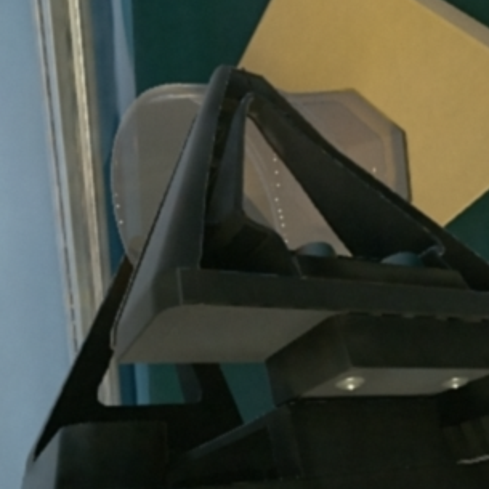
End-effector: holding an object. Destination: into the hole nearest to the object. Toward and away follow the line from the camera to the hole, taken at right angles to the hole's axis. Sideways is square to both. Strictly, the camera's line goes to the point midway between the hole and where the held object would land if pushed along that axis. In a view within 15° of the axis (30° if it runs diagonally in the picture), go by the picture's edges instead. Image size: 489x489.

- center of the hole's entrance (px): [331, 165]
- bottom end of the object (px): [334, 162]
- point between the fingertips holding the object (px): [184, 177]
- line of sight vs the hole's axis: 34 deg
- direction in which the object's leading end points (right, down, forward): [0.76, -0.17, 0.63]
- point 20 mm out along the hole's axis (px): [306, 175]
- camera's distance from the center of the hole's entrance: 20.2 cm
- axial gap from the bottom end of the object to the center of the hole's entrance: 3 mm
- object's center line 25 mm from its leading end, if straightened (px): [302, 175]

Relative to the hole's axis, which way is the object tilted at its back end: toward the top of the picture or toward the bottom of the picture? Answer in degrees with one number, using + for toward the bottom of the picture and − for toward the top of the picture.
0

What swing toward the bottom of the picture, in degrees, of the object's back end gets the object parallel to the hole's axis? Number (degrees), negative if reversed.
0

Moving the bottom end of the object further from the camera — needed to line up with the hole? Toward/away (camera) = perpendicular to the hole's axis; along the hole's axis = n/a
yes

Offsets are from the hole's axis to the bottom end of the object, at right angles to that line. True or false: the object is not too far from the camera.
True

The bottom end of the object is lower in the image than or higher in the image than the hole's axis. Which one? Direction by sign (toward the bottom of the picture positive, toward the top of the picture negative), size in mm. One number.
-1

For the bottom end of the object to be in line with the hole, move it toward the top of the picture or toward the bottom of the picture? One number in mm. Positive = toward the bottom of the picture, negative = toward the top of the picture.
1
